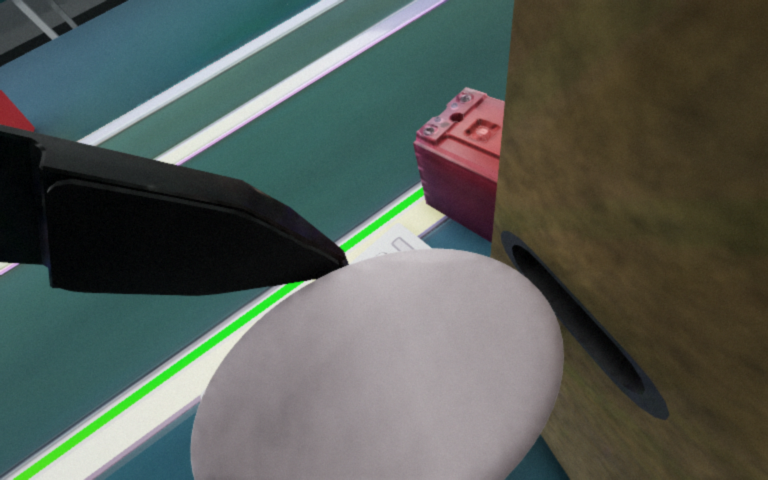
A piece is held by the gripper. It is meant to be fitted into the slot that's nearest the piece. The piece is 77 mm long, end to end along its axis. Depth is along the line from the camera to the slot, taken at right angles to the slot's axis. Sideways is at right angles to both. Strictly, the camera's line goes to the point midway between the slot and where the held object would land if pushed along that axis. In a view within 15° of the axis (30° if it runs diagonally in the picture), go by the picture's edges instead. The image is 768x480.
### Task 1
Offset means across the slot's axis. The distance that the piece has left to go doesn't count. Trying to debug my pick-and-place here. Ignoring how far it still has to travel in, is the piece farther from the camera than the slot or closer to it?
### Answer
Closer

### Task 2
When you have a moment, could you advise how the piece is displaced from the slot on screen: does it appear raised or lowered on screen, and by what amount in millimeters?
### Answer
Raised, 3.2 mm

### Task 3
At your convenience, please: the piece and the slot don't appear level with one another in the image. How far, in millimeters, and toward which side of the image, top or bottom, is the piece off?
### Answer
Toward the top, 3.2 mm

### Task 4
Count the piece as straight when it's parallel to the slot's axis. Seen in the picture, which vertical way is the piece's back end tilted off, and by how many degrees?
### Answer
Up, 7°

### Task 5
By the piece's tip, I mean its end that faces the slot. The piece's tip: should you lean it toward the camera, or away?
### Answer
away

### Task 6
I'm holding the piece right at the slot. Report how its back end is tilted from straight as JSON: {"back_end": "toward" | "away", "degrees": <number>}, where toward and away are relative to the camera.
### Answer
{"back_end": "away", "degrees": 5}

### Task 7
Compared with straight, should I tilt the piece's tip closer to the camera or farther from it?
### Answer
Farther from the camera.
